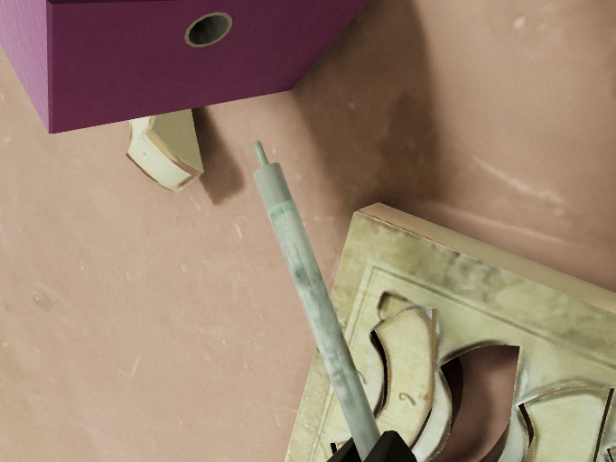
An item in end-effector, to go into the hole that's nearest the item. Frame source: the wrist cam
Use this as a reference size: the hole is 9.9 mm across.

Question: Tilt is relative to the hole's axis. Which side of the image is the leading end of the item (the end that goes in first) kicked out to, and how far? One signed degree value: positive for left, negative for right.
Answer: -3°

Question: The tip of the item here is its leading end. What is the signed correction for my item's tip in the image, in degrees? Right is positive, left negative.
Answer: -3°

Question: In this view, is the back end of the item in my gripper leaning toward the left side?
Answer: Yes

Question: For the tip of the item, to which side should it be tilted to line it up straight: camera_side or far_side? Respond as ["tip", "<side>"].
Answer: ["tip", "camera_side"]

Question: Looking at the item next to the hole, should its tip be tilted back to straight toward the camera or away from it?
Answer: Its tip should be tilted back toward the camera.
